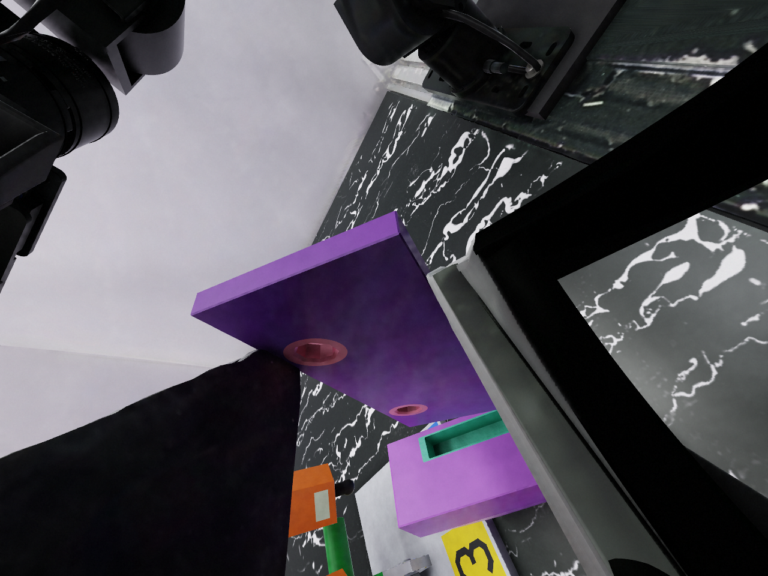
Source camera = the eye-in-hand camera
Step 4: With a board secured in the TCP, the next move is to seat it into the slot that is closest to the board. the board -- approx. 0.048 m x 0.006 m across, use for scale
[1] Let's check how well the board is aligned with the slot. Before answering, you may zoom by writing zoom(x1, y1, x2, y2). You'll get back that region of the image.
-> zoom(150, 80, 560, 490)
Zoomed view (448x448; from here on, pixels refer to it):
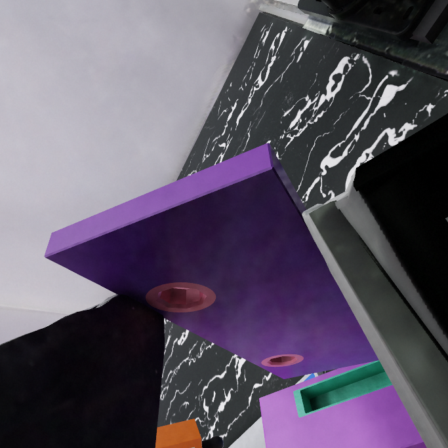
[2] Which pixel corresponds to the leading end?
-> x=331, y=362
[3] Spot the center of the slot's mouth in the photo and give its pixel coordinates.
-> x=350, y=384
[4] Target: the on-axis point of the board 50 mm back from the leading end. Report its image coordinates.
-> x=295, y=332
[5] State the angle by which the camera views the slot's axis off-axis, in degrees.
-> 25 deg
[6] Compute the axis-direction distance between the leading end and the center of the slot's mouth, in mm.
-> 27.3 mm
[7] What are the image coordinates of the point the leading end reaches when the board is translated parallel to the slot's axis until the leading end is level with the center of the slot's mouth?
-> x=349, y=384
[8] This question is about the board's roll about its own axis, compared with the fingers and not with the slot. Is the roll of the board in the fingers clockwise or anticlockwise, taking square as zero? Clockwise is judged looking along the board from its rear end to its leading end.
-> clockwise
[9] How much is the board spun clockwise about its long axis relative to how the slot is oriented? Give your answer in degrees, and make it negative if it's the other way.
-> 8
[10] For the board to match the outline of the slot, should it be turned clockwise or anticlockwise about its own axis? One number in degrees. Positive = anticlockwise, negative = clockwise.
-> 8
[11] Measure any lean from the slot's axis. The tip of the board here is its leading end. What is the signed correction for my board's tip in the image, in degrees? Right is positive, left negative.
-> 2°
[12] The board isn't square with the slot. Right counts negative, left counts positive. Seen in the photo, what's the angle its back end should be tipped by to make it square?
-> 2°
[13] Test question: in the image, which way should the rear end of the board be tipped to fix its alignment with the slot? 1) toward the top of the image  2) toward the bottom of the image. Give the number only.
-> 1
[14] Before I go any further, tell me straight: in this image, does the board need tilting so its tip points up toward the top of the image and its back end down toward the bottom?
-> No
